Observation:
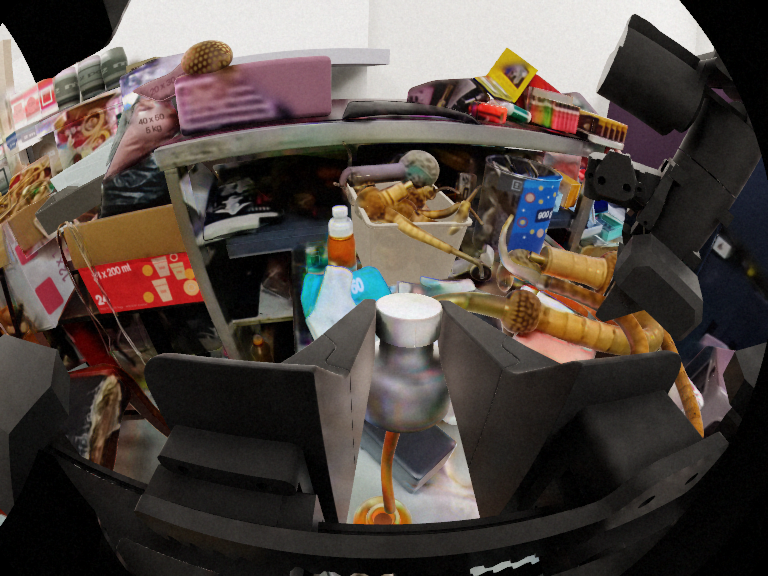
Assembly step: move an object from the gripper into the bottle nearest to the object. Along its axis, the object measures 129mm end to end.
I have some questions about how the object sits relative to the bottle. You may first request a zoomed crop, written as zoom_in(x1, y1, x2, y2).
zoom_in(340, 460, 440, 560)
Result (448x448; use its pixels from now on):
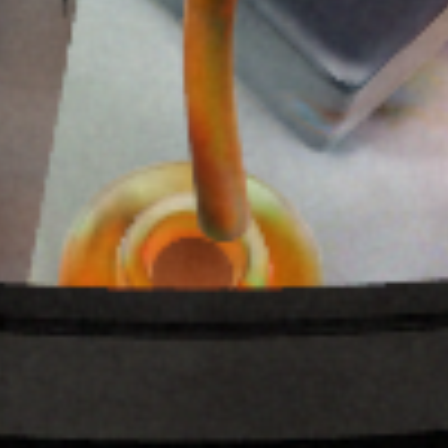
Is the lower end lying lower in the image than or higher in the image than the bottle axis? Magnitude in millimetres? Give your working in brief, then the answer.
Lower end at [223, 223], bottle at [195, 255]
Gap along the axis ≈ 24.0 mm
Pushed straight in, it lands at [215, 257]
Its miss has a component of 2.0 px down in the image
Scale that way ≈ 6.39 px/mm
Offset = 2.0 / 6.39 = 0.3 mm
So: lower, 0.3 mm
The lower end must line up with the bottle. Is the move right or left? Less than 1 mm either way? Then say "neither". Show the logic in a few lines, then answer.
Lower end at [223, 223], bottle at [195, 255]
Gap along the axis ≈ 24.0 mm
Pushed straight in, it lands at [215, 257]
Its miss has a component of 20.4 px right
Scale that way ≈ 7.09 px/mm
Offset = 20.4 / 7.09 = 2.9 mm
So: left
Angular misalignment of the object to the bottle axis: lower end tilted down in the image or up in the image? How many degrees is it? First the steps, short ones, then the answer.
Lower end at [223, 223]
30 mm back along its center line: [234, 99]
If it were straight, that would be at [235, 168]
The difference has a component of 72.4 px up in the image
At about 8.13 px/mm, that's 72.4 / 8.13 = 8.9 mm
Its back end leans asin(8.9 / 30) = 17° that way, so its lower end points down in the image
So: down, 17 degrees
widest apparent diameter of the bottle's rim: 103 px
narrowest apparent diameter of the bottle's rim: 92 px
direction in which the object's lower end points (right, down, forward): [-0.03, 0.94, 0.35]
